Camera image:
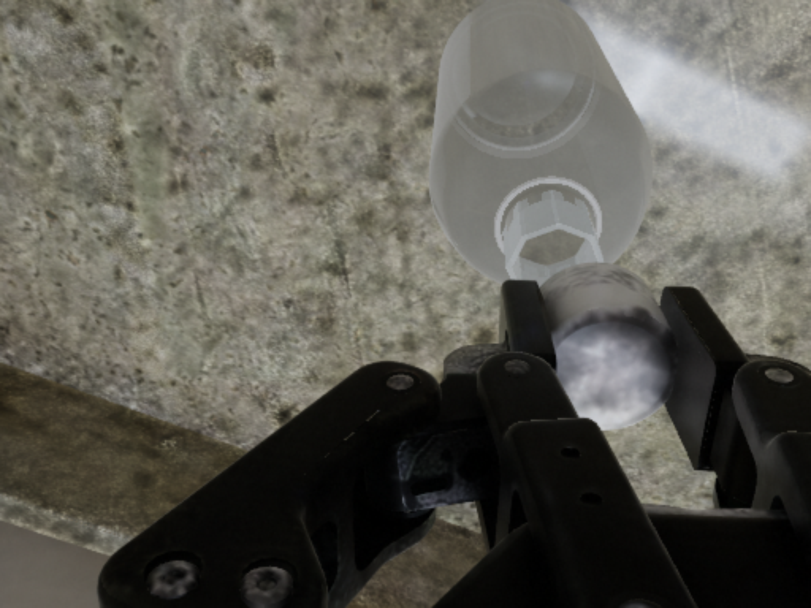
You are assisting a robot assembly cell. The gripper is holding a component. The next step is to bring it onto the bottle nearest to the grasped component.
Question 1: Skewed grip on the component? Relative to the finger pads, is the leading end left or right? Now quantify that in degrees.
0 degrees
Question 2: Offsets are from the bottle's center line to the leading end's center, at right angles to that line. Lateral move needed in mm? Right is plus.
-5.2 mm
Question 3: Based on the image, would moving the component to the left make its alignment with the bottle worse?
No
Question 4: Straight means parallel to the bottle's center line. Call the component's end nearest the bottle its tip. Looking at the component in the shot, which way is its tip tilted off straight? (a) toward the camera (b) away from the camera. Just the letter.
b
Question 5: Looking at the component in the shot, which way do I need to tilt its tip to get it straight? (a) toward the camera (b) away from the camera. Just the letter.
a
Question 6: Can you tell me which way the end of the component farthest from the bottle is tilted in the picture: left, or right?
Right
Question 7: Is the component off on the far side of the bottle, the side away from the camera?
Yes
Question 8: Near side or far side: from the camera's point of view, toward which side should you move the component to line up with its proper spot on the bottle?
Near side
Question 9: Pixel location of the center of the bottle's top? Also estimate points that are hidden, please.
(555, 267)
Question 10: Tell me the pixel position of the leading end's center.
(591, 322)
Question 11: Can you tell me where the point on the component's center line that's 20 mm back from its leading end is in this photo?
(606, 368)
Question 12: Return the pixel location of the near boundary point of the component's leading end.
(578, 263)
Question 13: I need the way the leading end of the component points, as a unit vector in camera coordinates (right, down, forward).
[0.06, -0.43, 0.90]
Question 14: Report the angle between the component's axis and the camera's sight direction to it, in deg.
28 degrees
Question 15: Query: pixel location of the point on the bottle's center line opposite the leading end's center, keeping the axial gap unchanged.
(563, 307)
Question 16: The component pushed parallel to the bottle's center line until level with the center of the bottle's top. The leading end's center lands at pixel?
(581, 281)
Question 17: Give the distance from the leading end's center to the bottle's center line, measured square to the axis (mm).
7.3 mm
